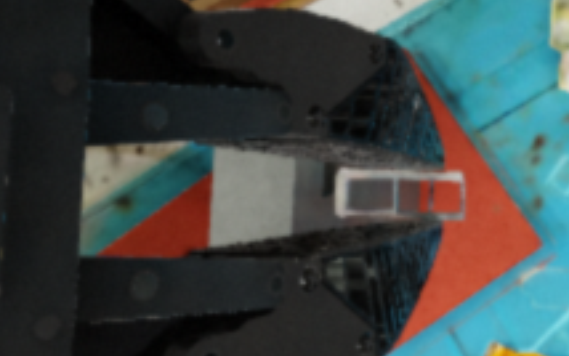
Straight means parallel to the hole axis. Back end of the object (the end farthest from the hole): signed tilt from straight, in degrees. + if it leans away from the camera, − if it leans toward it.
4°
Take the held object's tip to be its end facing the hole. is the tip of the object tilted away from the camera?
no
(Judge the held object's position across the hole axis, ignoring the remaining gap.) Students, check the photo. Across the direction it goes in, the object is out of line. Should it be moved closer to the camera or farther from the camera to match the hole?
Farther
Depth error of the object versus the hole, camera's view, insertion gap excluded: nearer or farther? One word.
nearer
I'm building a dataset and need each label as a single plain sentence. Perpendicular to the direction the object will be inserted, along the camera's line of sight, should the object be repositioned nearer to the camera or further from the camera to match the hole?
It should be repositioned further from the camera.
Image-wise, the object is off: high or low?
Low
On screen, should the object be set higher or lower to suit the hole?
higher
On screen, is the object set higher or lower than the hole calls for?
lower
